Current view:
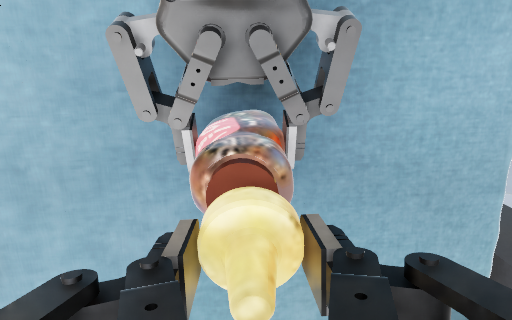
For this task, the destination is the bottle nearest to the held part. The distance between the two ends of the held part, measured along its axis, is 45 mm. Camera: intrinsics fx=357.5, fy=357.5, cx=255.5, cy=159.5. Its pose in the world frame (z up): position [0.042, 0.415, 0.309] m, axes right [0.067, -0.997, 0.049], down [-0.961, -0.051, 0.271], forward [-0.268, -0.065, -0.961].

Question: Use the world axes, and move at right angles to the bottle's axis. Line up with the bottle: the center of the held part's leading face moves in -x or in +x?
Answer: +x
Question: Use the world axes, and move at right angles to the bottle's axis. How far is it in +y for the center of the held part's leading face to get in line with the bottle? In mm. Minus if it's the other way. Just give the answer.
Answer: 3.1
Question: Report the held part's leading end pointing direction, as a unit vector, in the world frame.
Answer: [0.02, -0.01, -1.00]
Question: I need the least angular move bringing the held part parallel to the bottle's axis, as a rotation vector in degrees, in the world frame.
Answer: [1, 1, 0]
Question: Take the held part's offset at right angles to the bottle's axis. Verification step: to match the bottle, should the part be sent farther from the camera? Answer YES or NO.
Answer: NO
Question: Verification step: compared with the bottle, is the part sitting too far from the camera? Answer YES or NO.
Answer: YES
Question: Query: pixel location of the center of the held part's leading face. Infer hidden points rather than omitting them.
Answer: [250, 232]
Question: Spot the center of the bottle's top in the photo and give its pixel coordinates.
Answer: [242, 198]
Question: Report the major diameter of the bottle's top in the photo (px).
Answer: 74
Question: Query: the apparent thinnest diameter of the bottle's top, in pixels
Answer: 67
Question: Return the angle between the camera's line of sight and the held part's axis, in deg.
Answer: 29
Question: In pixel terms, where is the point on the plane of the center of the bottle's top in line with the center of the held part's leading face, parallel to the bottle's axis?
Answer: [248, 203]
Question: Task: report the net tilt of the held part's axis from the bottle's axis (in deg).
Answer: 2
